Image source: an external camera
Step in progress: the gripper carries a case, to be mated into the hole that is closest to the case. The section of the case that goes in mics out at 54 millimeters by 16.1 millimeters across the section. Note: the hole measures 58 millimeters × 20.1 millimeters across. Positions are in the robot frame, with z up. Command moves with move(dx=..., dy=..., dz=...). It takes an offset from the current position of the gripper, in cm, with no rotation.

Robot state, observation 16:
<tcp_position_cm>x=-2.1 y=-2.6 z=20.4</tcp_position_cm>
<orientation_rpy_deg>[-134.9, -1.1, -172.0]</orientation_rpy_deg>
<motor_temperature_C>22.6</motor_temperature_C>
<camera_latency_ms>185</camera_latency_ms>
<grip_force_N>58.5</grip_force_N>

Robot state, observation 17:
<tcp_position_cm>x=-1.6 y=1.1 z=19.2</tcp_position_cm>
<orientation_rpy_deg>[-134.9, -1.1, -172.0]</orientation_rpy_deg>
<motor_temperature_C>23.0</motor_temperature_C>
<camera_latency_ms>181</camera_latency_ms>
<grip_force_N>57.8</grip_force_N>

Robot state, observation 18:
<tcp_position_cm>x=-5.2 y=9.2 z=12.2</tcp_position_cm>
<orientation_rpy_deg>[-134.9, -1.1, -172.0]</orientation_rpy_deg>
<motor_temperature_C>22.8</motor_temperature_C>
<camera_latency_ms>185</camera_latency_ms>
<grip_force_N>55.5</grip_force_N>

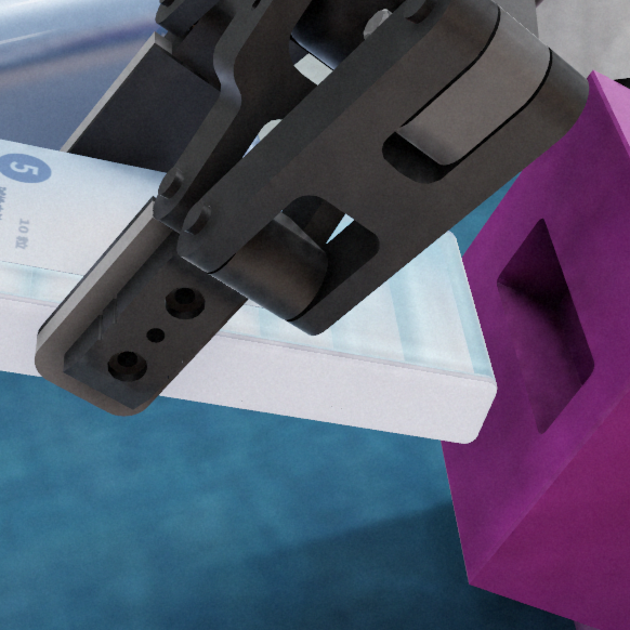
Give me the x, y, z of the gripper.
x=-5.2 y=9.2 z=12.2
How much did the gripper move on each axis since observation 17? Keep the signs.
x=-3.6 y=8.1 z=-7.0
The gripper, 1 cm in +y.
move(dx=0.0, dy=1.0, dz=0.0)
